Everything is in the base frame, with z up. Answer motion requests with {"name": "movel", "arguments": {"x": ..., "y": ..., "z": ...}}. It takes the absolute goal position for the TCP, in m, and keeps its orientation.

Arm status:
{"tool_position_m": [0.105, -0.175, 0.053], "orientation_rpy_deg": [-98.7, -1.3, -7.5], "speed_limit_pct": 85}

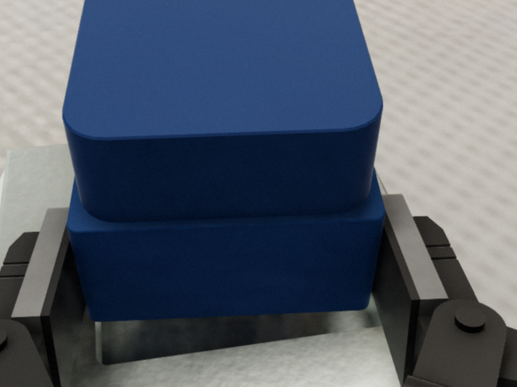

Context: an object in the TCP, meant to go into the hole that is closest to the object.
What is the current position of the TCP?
[0.105, -0.175, 0.053]
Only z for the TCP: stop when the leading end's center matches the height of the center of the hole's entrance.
{"name": "movel", "arguments": {"x": 0.105, "y": -0.175, "z": 0.046}}
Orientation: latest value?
[-98.7, -1.3, -7.5]
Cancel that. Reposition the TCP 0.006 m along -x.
{"name": "movel", "arguments": {"x": 0.099, "y": -0.175, "z": 0.053}}
